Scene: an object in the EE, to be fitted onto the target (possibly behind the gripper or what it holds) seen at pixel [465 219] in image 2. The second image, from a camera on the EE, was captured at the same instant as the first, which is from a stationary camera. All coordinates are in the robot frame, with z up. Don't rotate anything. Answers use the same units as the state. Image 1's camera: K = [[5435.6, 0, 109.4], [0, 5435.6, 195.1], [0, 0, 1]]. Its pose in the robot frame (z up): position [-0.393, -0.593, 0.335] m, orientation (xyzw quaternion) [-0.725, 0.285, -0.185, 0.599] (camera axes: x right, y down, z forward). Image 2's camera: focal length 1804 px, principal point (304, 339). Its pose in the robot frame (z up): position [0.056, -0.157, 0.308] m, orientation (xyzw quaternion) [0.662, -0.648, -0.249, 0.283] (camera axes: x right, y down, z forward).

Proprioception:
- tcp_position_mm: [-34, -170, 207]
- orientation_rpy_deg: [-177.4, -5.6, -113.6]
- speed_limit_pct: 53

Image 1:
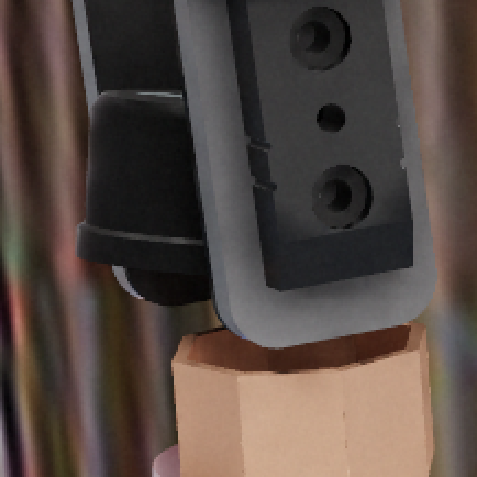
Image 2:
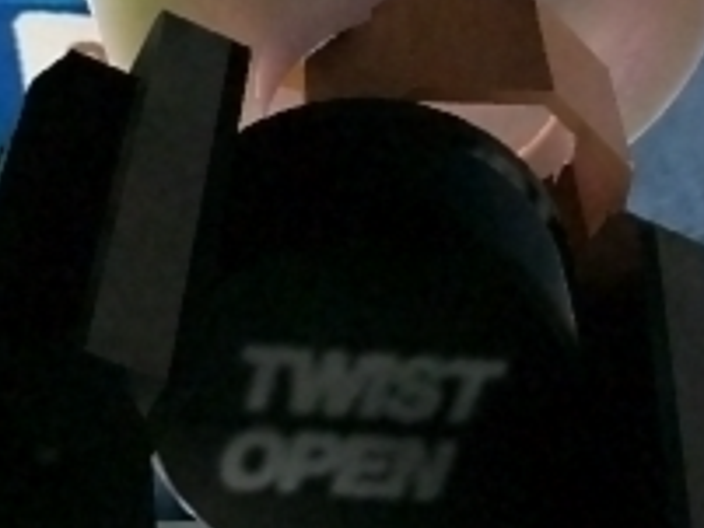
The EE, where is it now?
[-34, -170, 207]
